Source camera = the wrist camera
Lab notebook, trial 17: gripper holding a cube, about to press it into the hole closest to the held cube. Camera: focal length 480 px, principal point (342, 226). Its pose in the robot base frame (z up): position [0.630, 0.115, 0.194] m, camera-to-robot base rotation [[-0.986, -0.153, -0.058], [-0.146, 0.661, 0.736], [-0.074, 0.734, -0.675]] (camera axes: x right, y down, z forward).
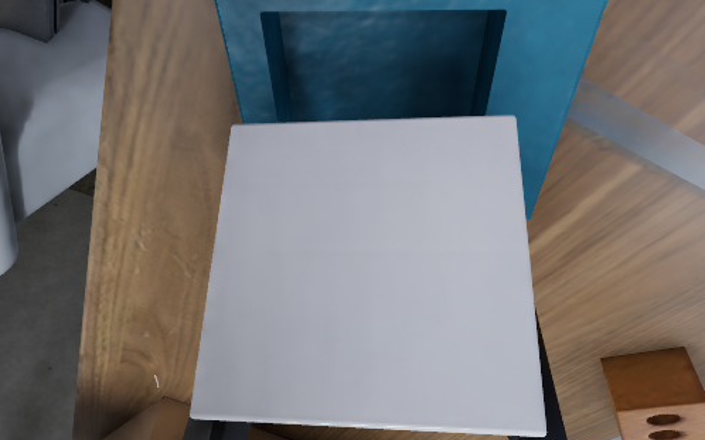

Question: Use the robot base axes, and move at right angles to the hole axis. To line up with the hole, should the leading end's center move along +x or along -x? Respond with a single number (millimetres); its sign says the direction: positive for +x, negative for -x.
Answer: 0.0

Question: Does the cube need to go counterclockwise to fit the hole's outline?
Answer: No

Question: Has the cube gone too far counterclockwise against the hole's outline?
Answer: Yes

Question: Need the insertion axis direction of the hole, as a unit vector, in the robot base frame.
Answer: [0.00, 0.00, -1.00]

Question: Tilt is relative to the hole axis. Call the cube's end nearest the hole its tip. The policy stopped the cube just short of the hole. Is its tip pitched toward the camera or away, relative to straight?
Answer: Its tip is pitched toward the camera.

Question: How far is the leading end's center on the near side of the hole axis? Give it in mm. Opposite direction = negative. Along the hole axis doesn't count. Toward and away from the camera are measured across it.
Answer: 0.1

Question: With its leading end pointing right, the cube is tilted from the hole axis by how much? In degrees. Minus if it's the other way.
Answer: -1

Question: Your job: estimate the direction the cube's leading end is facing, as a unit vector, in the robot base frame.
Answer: [0.08, -0.37, -0.93]

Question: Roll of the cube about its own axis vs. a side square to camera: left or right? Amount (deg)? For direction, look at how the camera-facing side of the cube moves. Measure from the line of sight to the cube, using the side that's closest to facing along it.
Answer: left, 4°

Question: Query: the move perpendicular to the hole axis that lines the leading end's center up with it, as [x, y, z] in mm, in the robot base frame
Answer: [0.0, 0.1, 0.0]
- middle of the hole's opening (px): (379, 115)
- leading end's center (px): (376, 181)
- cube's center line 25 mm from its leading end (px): (374, 264)
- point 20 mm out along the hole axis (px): (377, 152)
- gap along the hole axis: 33.3 mm
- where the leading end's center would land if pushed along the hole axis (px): (379, 115)
